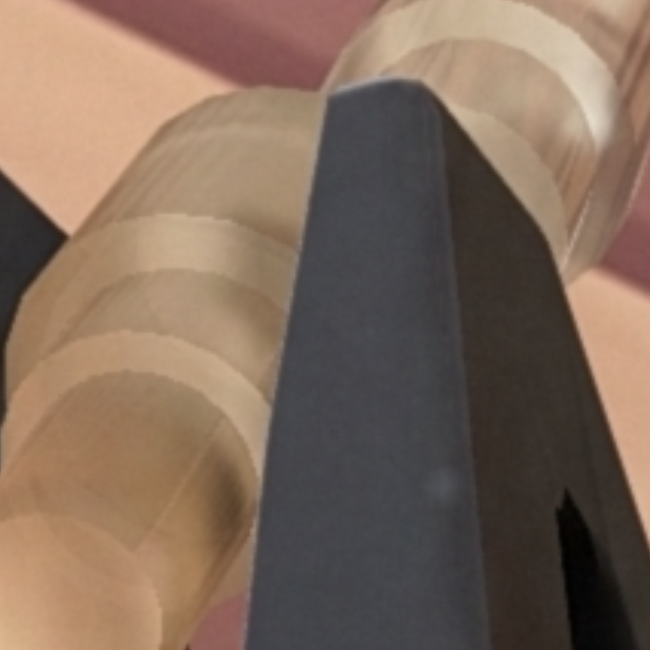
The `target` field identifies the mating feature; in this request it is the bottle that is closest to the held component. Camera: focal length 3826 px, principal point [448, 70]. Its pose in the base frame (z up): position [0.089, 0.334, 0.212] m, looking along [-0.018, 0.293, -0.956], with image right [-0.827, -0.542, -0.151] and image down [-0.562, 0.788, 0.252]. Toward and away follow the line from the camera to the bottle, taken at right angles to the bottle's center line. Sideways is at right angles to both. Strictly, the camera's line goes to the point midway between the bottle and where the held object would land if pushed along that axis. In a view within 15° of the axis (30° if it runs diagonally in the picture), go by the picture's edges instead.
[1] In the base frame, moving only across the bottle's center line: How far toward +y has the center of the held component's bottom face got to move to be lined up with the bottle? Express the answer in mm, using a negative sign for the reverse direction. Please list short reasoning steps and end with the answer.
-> Move to the right ≈ 4.4 mm, along [-1.00, -0.07, 0.00]
Move further from the camera ≈ -1.8 mm, along [-0.07, 1.00, 0.00]
y: 4.4 × -0.07 + -1.8 × 1.0 = -2.1 mm
Final answer: -2.1
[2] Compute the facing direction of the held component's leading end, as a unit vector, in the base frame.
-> [0.00, -0.10, -0.99]
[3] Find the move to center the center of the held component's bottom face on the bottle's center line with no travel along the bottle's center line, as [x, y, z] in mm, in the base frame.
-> [-4.2, -2.1, 0.0]
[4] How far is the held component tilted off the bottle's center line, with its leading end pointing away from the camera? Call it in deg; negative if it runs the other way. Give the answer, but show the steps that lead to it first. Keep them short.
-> If it were straight, the held component would be seen about 21° from end-on
It's seen about 27° from end-on
Its tail end leans 27 - 21 = 6° further from the camera, so its leading end points nearer to the camera
Final answer: -6
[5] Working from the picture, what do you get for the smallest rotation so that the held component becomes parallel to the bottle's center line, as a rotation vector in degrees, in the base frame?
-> [6, 0, 0]
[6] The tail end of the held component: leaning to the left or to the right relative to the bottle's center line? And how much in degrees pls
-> Left, 1 degree
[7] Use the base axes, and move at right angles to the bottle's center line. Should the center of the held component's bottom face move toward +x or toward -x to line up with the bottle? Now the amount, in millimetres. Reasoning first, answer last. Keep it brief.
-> Move to the right ≈ 4.4 mm, along [-1.00, -0.07, 0.00]
Move further from the camera ≈ -1.8 mm, along [-0.07, 1.00, 0.00]
x: 4.4 × -1.0 + -1.8 × -0.07 = -4.3 mm
Final answer: -x, 4.3 mm
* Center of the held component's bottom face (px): [286, 259]
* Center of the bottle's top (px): [435, 230]
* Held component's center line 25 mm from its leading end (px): [93, 555]
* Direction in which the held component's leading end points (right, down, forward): [0.21, -0.33, 0.92]
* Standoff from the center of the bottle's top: 6.4 mm
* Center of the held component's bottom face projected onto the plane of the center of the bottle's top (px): [317, 210]
